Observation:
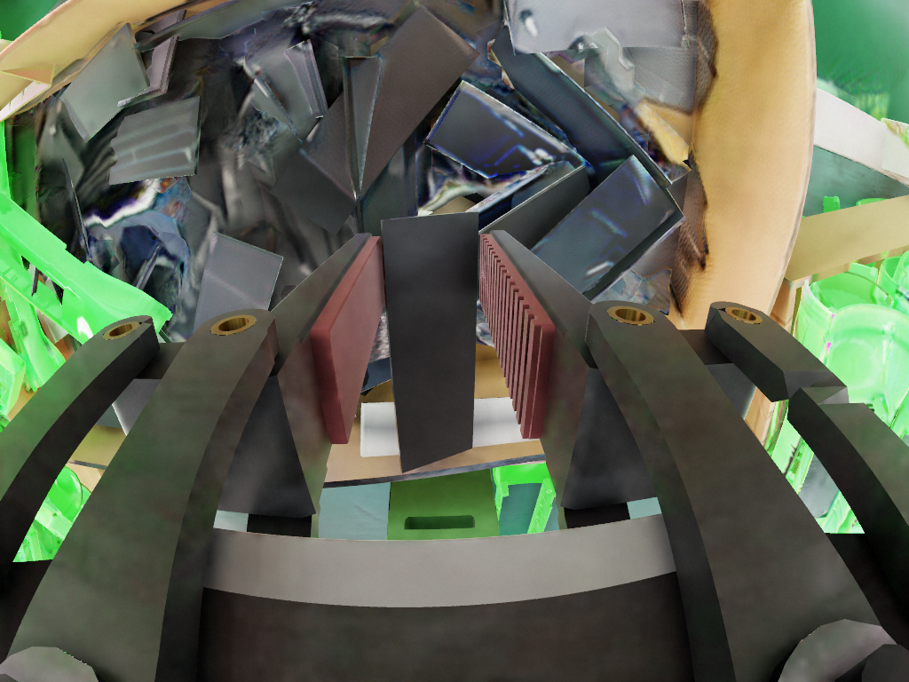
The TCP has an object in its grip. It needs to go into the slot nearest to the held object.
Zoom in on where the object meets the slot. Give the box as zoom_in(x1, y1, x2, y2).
zoom_in(130, 130, 680, 680)
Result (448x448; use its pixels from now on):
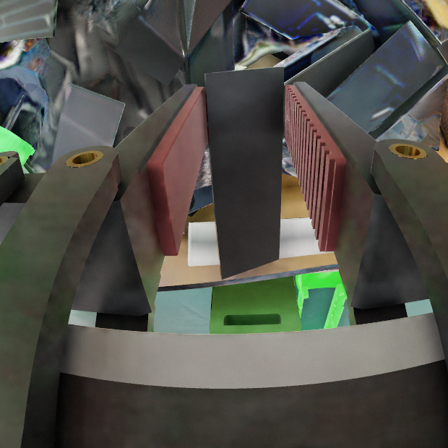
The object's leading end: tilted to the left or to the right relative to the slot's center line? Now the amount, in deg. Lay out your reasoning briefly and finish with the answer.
Leading end at x=250, y=267
50 mm back along its center line: x=247, y=176
If it were straight, that would be at x=247, y=181
The difference has a component of 0.1 px to the right
At about 2.51 px/mm, that's 0.1 / 2.51 = 0.0 mm
Its back end leans asin(0.0 / 50) = 0° that way
Answer: 0°
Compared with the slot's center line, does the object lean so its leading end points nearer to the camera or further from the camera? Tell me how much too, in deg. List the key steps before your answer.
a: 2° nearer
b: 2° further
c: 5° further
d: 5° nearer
If it were straight, the object would be seen about 42° from end-on
It's seen about 47° from end-on
Its back end leans 47 - 42 = 5° further from the camera, so its leading end points nearer to the camera
Answer: d
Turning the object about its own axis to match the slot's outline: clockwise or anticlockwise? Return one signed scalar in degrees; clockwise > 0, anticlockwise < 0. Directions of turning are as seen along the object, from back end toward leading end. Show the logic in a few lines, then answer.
Across its leading end, its midline runs from x=220, y=277 to x=277, y=257
Matched to the slot, that would run from x=218, y=268 to x=281, y=266
So it's rolled about 26° anticlockwise
Answer: 26
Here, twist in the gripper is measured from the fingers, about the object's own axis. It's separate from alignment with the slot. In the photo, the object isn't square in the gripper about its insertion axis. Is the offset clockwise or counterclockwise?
Counterclockwise
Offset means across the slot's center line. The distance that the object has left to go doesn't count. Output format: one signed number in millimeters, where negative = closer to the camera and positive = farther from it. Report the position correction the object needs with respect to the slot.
8.0
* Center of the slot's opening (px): x=252, y=319
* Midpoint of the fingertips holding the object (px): x=245, y=113
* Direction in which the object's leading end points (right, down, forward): [0.00, 0.89, 0.45]
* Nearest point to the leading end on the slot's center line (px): x=250, y=255
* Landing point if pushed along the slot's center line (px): x=252, y=330
